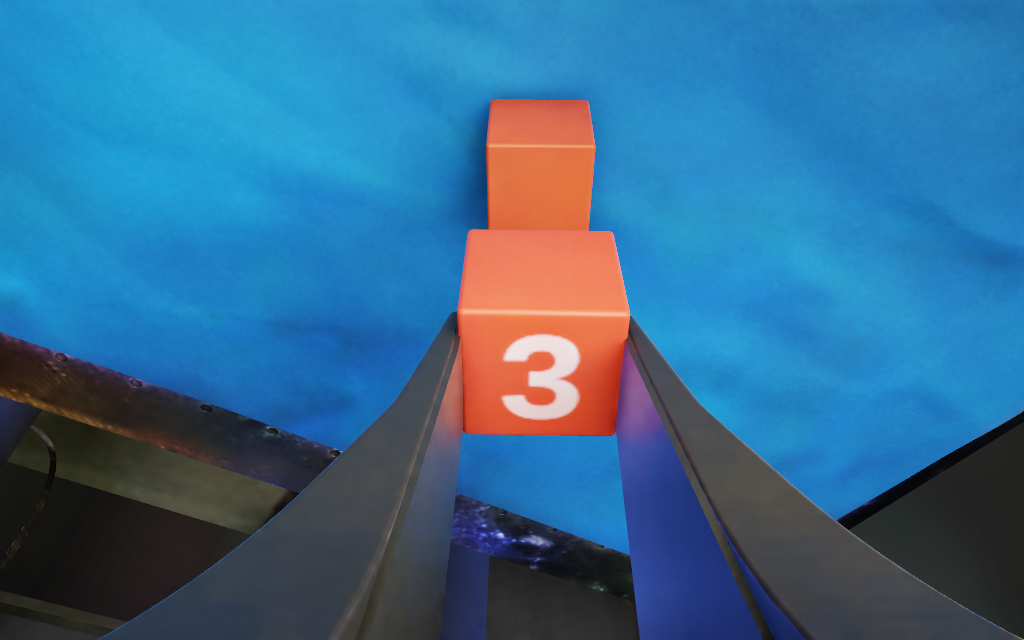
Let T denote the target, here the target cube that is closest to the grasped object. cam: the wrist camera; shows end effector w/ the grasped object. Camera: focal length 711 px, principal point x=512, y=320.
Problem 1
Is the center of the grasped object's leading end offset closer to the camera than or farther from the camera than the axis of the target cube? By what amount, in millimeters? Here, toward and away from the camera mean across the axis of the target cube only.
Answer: 9 mm closer
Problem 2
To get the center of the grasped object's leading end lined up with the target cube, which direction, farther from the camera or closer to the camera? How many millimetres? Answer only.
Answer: 9 mm farther
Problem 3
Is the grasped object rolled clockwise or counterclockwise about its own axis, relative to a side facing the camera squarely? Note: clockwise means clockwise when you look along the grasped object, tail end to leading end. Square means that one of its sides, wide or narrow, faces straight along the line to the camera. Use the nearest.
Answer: Clockwise
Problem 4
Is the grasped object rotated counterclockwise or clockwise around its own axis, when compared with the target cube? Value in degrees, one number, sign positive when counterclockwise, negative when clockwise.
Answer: 0
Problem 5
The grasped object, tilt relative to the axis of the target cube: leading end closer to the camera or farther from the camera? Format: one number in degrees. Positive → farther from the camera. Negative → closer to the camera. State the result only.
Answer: 5
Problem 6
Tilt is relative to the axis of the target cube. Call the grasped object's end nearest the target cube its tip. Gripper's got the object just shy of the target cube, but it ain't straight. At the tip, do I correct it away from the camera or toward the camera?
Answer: Toward
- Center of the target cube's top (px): x=539, y=193
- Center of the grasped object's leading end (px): x=538, y=289
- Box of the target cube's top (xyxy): [485, 144, 596, 237]
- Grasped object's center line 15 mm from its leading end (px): x=539, y=330
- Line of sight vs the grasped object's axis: 33°
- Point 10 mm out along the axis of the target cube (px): x=539, y=212
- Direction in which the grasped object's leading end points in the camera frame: [0.01, -0.58, 0.81]
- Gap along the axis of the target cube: 55 mm
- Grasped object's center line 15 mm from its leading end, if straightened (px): x=539, y=336
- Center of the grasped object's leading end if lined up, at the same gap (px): x=541, y=321
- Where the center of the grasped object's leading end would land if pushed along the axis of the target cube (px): x=536, y=164
